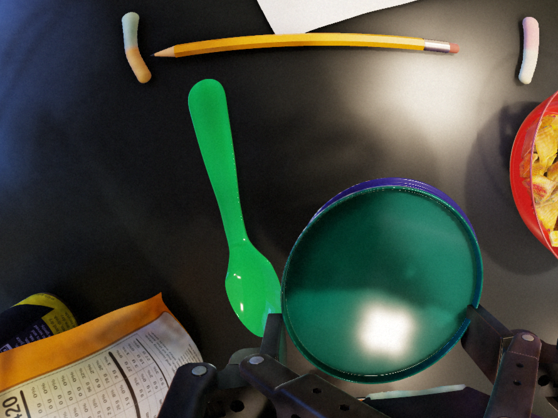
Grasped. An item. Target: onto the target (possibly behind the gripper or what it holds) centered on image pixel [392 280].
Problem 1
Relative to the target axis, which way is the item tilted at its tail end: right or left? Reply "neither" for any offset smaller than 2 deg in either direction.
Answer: neither
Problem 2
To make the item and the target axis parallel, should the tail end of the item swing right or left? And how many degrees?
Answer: right, 1 deg
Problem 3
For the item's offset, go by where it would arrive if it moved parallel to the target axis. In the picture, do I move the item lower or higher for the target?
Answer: Move it higher in the picture.
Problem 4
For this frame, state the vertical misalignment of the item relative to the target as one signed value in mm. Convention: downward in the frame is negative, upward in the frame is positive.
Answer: -2.8 mm
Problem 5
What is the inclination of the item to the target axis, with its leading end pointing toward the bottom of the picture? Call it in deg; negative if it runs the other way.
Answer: -1
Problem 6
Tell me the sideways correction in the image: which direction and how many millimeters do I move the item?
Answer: Right, 4.0 mm
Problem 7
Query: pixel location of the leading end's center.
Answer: (384, 289)
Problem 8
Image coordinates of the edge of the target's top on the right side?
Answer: (479, 279)
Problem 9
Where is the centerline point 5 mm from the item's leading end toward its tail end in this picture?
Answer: (387, 293)
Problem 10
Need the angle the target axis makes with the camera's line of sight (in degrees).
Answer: 23 deg
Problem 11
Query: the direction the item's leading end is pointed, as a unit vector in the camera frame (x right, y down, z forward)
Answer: [0.01, -0.28, 0.96]
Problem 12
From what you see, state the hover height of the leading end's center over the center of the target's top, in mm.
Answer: 3.8 mm
